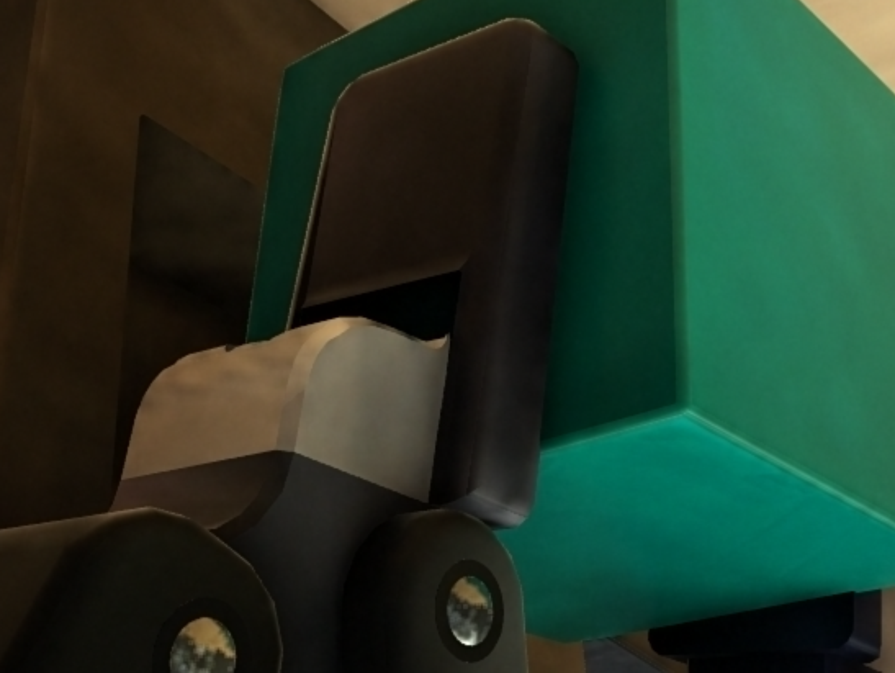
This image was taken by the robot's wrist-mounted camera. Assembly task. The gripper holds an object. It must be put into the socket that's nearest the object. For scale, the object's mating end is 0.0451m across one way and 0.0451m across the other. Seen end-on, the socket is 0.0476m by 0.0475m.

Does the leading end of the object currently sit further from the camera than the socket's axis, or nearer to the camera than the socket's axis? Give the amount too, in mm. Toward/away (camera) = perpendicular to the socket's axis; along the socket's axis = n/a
2.5 mm nearer
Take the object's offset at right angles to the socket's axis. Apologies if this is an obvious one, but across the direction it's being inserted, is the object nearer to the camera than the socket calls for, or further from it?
nearer
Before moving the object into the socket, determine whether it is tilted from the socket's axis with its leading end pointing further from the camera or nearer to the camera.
further
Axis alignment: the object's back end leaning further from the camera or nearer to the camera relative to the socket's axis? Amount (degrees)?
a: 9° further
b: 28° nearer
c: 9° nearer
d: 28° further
c
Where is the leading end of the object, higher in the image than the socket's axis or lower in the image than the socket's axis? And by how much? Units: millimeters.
1.1 mm lower
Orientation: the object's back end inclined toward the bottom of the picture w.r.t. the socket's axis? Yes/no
yes
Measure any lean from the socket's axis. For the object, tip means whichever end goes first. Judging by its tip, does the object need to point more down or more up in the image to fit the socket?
down
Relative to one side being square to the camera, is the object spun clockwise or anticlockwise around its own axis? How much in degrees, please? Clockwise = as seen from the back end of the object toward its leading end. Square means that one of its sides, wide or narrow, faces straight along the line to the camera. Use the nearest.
31° clockwise
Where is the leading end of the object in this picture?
[428, 365]
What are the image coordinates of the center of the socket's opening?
[299, 405]
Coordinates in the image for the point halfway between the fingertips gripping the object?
[632, 169]
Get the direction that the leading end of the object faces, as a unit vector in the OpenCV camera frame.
[-0.80, 0.30, 0.52]
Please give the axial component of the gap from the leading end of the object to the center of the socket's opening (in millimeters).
17.3
